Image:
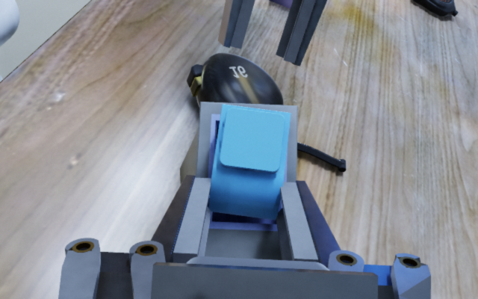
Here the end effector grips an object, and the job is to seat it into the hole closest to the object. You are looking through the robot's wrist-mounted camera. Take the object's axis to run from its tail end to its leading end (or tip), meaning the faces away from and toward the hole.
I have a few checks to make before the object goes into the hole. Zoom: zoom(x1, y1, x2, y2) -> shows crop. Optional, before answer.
zoom(170, 60, 380, 270)
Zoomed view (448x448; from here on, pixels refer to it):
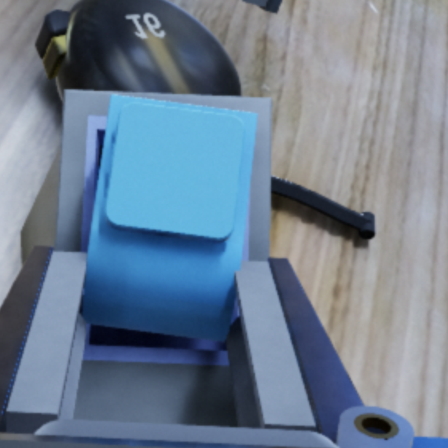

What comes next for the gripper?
Roll the object 5° anticlockwise, as seen from its tail end. Move the object 0.002 m toward the bottom of the picture. Then push it straight in.

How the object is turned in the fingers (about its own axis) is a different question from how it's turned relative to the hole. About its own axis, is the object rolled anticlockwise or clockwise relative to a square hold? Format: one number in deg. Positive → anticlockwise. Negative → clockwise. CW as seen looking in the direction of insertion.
-5
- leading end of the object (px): (167, 228)
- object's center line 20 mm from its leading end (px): (170, 211)
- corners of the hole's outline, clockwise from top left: (96, 129), (241, 135), (236, 351), (85, 344)
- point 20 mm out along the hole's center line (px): (167, 223)
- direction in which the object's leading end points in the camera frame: [-0.01, 0.22, 0.98]

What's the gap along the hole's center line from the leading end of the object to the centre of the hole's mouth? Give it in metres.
Unclear when looking along the axis: about 0.000 to 0.005 m. A side view would settle it.
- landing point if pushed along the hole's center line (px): (167, 228)
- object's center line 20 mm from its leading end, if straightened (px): (169, 213)
